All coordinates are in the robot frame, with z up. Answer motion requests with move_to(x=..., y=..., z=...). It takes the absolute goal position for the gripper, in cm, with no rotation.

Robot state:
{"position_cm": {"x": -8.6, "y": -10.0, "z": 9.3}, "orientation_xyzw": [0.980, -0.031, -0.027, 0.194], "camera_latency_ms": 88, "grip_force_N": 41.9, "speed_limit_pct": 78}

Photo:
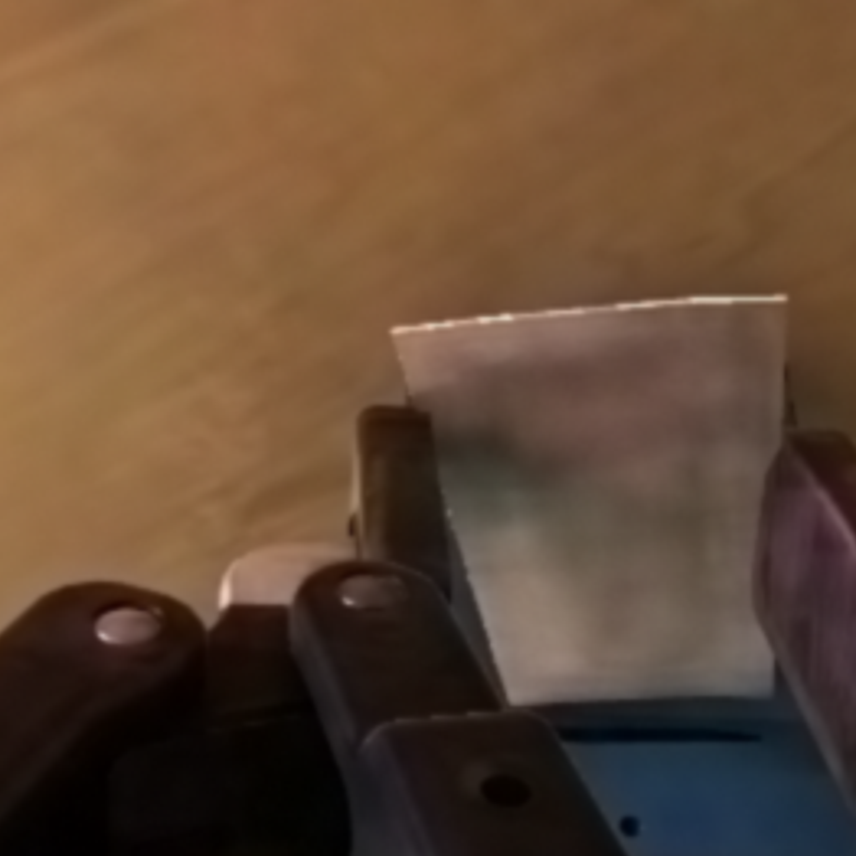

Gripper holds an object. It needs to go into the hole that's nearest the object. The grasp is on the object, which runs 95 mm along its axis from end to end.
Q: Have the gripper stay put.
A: move_to(x=-8.6, y=-10.0, z=9.3)

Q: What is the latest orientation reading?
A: [0.980, -0.031, -0.027, 0.194]
